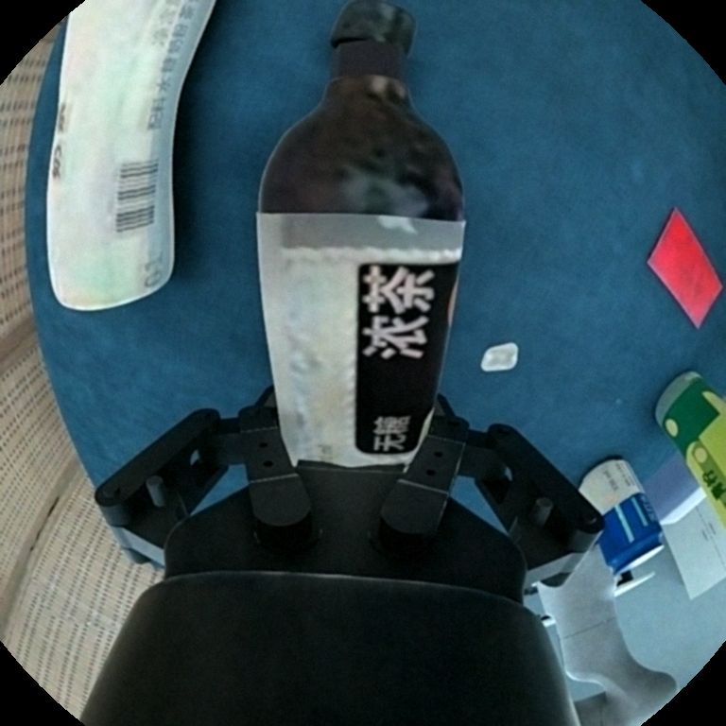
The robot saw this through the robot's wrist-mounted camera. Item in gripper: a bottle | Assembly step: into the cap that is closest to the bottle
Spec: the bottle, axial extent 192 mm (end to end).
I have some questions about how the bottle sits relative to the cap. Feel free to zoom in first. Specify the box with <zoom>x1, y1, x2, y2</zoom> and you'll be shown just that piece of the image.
<zoom>150, 0, 540, 390</zoom>
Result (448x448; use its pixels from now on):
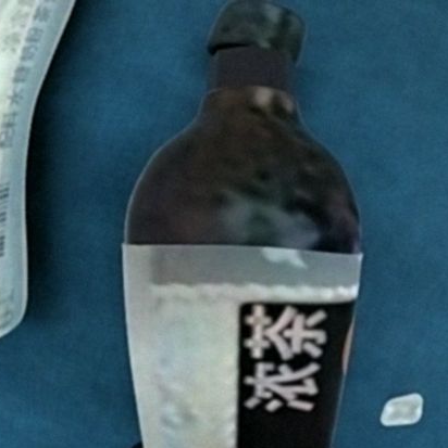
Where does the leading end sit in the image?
x=252, y=61
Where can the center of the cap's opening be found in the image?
x=249, y=59
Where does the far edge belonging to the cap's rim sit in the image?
x=245, y=70
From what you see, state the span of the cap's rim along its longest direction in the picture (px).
81
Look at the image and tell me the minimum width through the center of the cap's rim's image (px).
25
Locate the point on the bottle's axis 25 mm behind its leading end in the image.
x=248, y=140
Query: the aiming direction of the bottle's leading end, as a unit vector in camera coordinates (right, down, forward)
[0.04, -0.84, -0.53]
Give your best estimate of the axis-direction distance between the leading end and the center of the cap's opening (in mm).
5.9
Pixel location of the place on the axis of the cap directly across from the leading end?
x=244, y=74
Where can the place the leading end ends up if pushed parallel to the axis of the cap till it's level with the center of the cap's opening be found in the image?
x=258, y=45
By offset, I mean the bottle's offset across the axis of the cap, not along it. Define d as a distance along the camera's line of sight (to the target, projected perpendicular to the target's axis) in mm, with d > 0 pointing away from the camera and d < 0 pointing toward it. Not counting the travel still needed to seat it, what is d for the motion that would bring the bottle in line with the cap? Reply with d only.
13.7
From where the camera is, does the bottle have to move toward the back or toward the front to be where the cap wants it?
back
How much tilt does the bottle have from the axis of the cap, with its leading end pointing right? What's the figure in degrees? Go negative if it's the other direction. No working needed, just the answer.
-13
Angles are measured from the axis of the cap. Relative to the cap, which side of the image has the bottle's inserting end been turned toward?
Left
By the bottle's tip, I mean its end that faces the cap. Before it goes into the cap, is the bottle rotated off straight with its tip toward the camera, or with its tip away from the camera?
It's rotated with its tip away from the camera.
